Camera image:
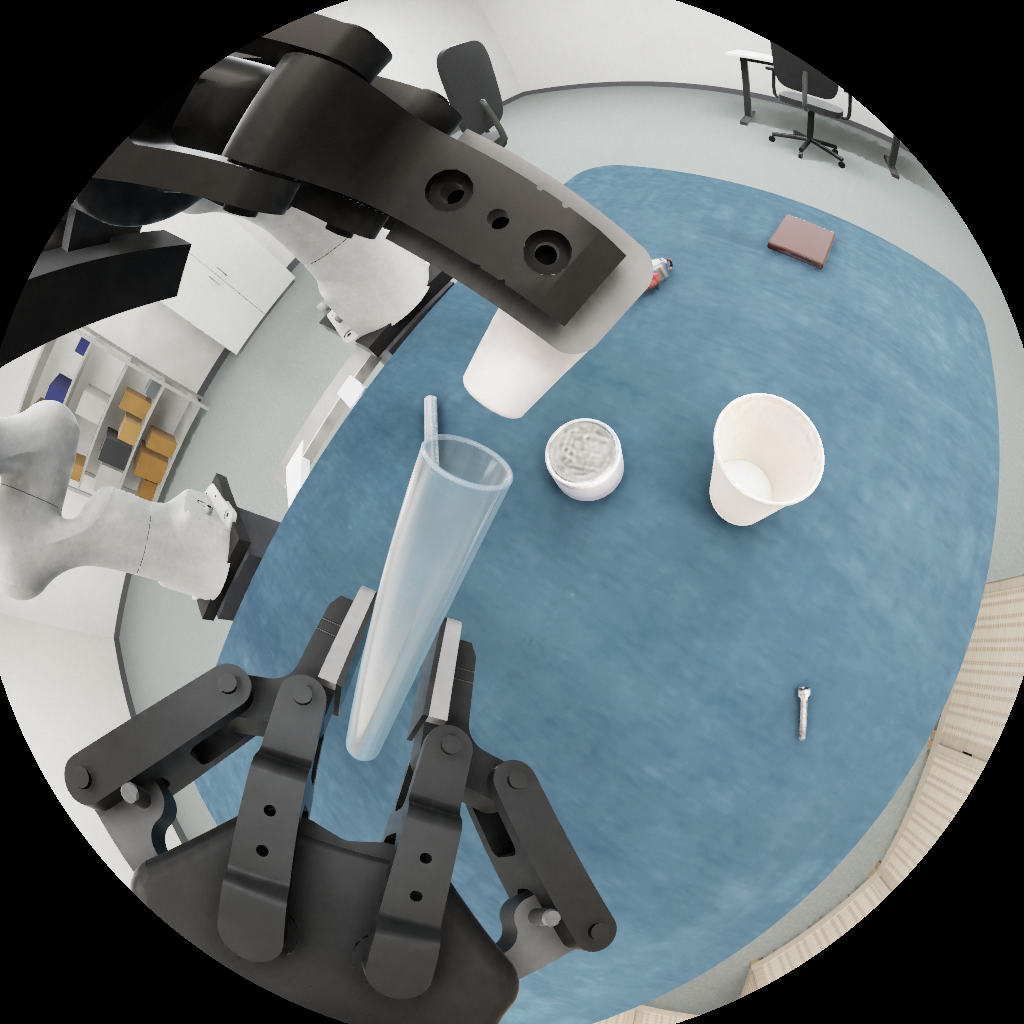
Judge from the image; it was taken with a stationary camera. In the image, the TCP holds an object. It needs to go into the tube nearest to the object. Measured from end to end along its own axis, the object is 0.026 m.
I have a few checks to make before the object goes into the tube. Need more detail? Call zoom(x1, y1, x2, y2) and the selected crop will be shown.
zoom(360, 290, 610, 540)
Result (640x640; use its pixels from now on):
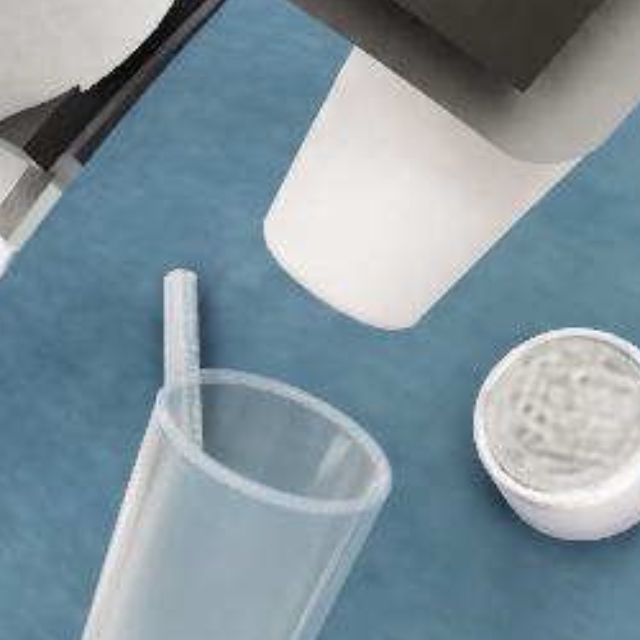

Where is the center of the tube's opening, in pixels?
x=278, y=430

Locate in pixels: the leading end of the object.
x=337, y=275

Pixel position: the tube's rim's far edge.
x=295, y=390

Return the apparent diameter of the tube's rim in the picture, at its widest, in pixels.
221 px

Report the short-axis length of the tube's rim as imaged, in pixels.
96 px

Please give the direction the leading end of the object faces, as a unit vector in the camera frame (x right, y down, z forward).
[-0.56, 0.65, 0.51]

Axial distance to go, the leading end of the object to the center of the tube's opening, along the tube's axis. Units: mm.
12.9 mm

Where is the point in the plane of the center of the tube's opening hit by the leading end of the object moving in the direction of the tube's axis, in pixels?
x=281, y=404

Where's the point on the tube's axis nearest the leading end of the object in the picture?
x=337, y=294

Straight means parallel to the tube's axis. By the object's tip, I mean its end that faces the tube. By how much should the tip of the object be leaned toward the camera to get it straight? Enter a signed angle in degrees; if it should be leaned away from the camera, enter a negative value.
3.6°

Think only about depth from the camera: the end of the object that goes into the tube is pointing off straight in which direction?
Away from the camera

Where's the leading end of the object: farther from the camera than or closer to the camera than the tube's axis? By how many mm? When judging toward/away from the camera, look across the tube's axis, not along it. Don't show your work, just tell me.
Farther, 5.2 mm

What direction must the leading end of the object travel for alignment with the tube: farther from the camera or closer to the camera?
Closer

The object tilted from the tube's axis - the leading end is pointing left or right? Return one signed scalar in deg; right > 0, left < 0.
-10.8
